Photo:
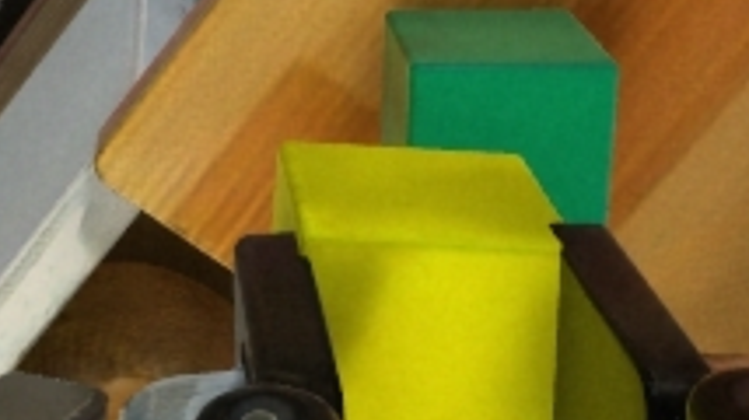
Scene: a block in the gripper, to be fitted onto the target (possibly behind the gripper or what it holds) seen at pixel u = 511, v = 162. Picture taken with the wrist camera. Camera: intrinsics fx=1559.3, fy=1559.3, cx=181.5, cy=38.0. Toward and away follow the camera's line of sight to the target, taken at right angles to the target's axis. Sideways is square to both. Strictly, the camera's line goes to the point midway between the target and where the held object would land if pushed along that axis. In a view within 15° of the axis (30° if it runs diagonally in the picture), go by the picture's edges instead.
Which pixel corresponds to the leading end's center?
[387, 257]
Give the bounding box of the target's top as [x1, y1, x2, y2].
[405, 64, 620, 256]
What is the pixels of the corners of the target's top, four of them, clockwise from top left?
[413, 65], [620, 64], [605, 255], [405, 256]
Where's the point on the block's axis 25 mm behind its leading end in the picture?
[423, 354]
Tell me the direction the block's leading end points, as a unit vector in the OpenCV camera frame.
[-0.02, -0.28, 0.96]
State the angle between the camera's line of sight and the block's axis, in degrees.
26°
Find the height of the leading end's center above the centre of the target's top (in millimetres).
32 mm
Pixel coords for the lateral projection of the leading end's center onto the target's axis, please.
[566, 257]
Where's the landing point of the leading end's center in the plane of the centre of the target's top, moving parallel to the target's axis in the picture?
[357, 162]
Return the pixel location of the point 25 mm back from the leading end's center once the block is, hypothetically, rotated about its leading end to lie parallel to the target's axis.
[419, 356]
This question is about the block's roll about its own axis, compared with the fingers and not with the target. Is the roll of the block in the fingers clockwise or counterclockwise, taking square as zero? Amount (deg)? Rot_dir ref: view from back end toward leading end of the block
Clockwise, 5°
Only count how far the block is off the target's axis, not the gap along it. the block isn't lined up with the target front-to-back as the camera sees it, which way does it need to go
back, away from the camera
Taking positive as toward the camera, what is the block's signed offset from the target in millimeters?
+9 mm
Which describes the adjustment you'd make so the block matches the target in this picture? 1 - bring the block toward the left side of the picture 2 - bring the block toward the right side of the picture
2
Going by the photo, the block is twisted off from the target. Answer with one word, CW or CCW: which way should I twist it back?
CCW
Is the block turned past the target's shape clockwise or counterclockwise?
clockwise
